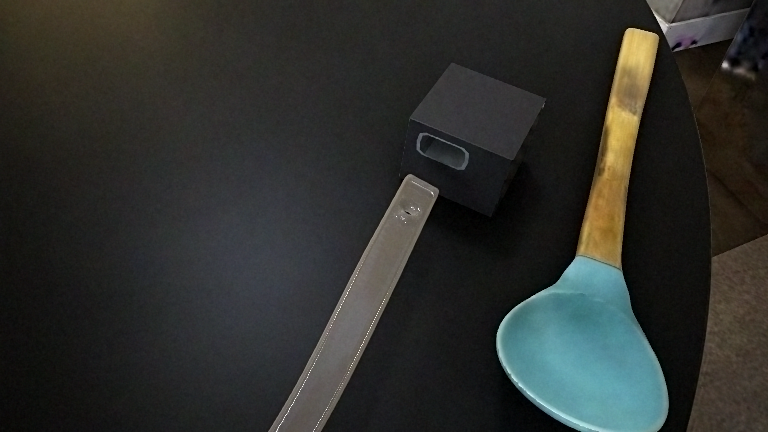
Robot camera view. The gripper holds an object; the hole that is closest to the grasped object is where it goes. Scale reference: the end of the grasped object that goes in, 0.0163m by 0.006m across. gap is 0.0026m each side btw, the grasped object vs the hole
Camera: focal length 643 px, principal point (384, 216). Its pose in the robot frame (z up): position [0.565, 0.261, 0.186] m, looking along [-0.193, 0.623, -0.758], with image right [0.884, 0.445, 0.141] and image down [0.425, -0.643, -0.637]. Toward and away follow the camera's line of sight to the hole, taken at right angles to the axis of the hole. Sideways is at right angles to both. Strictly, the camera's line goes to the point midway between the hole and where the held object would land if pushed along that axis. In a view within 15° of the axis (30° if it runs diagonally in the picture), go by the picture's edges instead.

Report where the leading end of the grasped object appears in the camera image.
(422, 184)
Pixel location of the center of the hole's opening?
(442, 151)
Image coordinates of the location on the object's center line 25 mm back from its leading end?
(403, 220)
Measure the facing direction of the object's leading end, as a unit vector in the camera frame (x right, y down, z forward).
[0.35, -0.62, 0.70]
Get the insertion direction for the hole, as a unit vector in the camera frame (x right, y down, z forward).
[0.45, -0.64, 0.62]
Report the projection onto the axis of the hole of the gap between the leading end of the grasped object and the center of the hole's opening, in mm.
17.2 mm
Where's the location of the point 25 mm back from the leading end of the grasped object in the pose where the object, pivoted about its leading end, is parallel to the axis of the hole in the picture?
(397, 222)
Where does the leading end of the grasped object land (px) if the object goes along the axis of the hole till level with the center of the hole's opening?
(438, 160)
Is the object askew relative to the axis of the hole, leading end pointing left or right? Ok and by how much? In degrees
Left, 4 degrees
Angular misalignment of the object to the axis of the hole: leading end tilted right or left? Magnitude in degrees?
Left, 4 degrees
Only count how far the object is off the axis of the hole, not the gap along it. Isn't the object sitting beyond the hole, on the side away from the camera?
Yes
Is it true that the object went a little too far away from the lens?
Yes
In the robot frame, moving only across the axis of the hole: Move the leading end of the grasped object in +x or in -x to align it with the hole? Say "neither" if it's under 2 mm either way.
neither
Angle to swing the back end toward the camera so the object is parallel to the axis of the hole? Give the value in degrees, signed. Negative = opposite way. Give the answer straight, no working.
-6
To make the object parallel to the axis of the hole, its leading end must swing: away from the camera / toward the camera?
Toward
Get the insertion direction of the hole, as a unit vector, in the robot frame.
[0.00, 1.00, 0.00]
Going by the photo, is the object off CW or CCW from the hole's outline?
It's off 12° CW.
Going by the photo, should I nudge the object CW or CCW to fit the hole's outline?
Nudge it 12° CCW.
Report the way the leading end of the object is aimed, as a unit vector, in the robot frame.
[-0.09, 0.99, -0.09]
